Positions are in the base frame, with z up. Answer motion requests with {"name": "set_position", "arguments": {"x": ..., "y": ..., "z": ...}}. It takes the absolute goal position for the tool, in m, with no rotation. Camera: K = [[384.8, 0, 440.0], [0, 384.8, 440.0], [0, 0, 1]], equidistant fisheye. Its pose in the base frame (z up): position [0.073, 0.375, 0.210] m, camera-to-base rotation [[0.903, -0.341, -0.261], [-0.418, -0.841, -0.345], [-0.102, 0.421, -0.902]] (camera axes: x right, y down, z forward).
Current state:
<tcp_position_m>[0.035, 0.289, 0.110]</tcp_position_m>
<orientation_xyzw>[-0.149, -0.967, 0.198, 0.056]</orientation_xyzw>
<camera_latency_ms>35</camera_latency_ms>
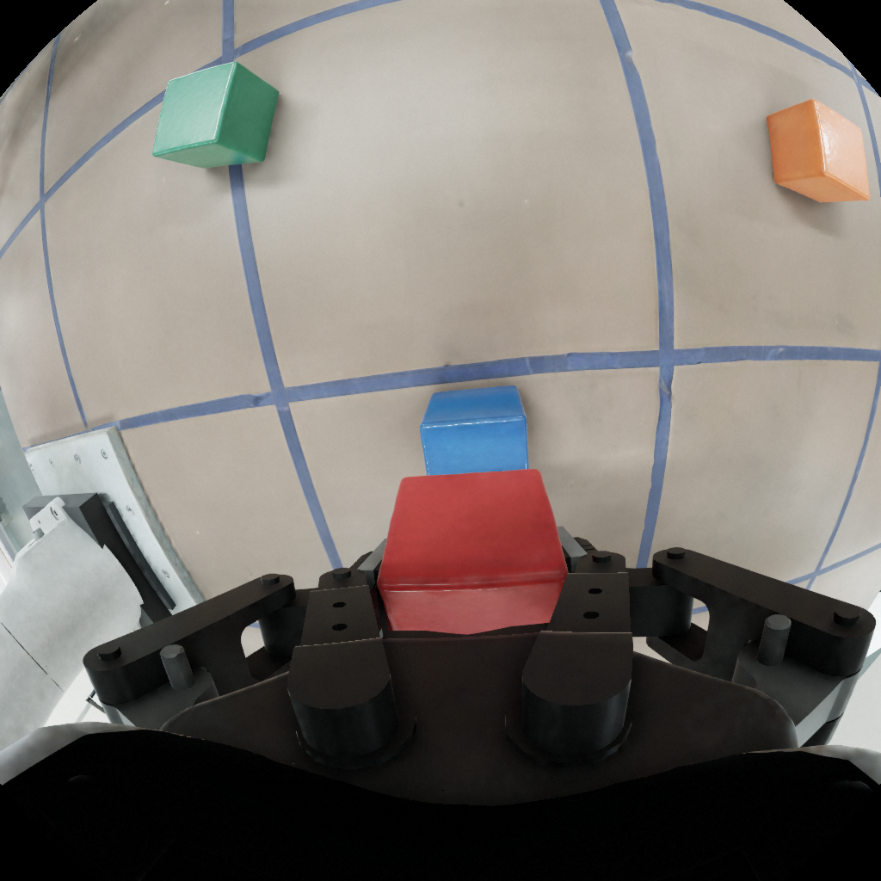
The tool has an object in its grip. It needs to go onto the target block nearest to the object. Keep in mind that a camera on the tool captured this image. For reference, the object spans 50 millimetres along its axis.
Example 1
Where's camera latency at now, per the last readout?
35 ms
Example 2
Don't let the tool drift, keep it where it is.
{"name": "set_position", "arguments": {"x": 0.035, "y": 0.289, "z": 0.110}}
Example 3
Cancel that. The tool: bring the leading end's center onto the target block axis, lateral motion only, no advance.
{"name": "set_position", "arguments": {"x": 0.035, "y": 0.289, "z": 0.110}}
